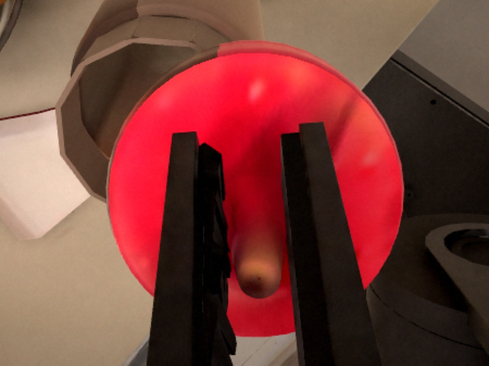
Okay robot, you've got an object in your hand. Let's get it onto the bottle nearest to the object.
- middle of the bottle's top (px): (161, 139)
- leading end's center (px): (251, 174)
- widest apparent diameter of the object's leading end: 263 px
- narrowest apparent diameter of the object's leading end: 256 px
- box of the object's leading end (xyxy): [121, 40, 384, 297]
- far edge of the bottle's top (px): (155, 222)
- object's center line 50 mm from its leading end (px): (253, 247)
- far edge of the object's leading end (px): (232, 296)
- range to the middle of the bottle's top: 13.9 cm
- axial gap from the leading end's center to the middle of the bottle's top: 16.2 mm
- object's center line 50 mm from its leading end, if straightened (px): (257, 353)
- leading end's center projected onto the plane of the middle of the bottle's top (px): (250, 140)
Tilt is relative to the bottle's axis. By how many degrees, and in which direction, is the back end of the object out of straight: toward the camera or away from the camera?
21°, toward the camera
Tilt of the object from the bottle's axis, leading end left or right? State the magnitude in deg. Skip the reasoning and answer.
right, 4°
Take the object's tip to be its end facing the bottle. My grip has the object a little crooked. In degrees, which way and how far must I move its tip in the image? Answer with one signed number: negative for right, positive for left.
4°
